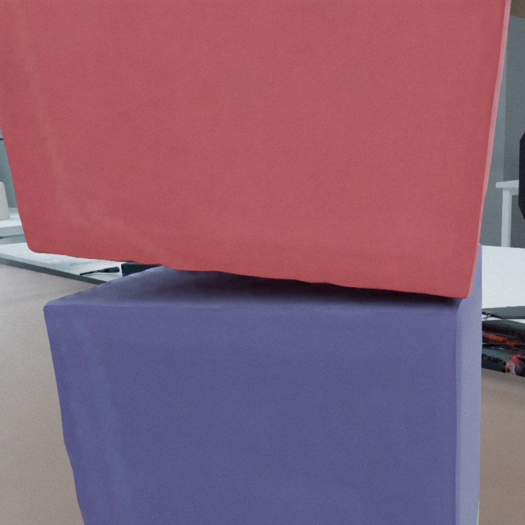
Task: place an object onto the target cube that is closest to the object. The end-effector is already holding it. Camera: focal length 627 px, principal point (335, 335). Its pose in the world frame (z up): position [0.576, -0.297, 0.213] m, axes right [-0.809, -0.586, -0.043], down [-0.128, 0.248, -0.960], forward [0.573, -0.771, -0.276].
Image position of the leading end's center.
(299, 218)
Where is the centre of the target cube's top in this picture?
(301, 266)
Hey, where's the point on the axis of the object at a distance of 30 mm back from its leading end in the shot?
(298, 19)
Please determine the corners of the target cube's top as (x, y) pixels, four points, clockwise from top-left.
(34, 303), (220, 242), (483, 240), (461, 312)
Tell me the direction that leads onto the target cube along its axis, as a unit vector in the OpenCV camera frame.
[0.04, 0.96, 0.28]
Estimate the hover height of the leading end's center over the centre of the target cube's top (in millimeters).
8 mm
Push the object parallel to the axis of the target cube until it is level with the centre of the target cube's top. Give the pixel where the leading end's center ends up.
(301, 266)
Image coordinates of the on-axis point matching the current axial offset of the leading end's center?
(298, 218)
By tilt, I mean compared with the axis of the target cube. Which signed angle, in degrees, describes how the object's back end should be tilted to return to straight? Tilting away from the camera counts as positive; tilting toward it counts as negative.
+10°
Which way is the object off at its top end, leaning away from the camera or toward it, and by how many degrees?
Toward the camera, 10°
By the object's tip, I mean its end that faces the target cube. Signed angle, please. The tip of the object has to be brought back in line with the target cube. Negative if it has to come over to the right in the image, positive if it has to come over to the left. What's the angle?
-3°
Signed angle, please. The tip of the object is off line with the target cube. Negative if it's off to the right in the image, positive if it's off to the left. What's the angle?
3°
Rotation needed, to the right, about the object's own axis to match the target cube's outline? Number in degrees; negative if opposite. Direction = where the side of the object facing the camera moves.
-1
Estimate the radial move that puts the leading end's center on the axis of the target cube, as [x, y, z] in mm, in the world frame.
[0.3, -0.1, 0.0]
